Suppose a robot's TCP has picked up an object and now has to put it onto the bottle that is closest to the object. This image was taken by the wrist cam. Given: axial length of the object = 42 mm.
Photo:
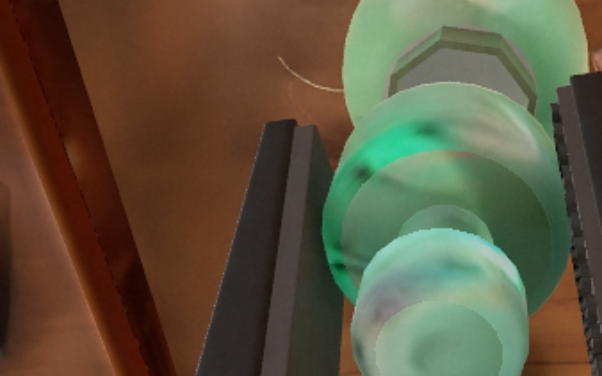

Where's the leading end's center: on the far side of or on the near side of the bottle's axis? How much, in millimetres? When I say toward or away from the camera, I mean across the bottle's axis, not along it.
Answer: 3.3 mm to the far side

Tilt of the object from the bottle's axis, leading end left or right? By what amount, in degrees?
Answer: 2° left

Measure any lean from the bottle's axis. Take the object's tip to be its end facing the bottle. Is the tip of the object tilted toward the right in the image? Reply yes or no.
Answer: no

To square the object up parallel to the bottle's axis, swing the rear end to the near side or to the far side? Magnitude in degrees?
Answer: 5° to the near side

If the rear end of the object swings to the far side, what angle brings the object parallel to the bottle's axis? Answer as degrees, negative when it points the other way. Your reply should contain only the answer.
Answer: -5
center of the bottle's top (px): (458, 115)
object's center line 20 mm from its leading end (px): (444, 253)
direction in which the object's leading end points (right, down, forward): [0.08, -0.42, 0.91]
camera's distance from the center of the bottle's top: 16.1 cm
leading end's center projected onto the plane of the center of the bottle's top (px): (455, 133)
